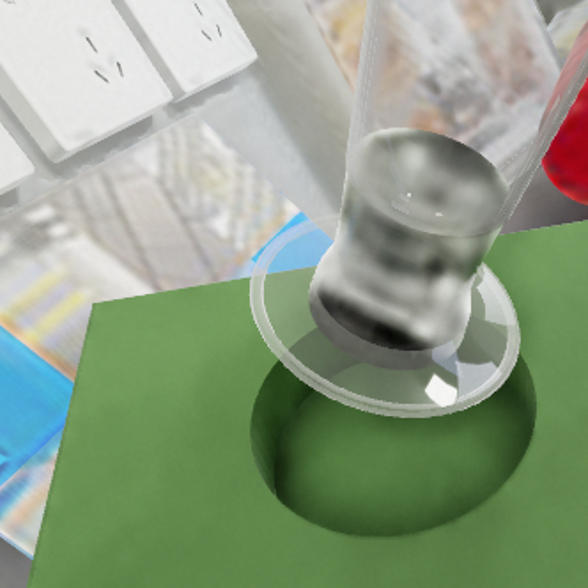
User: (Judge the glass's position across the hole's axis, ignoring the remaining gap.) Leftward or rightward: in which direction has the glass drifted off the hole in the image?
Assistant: Rightward

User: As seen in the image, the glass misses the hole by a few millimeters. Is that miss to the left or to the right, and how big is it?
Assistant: To the right, 3.6 mm

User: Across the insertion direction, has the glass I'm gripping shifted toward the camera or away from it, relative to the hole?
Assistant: It has shifted away from the camera.

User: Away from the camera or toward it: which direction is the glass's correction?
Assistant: Toward the camera.

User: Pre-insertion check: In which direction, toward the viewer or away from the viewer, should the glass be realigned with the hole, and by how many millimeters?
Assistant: Toward the viewer, 13.2 mm

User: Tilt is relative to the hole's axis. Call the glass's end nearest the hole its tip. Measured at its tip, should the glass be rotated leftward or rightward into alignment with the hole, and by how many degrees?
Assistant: Rightward, 22°
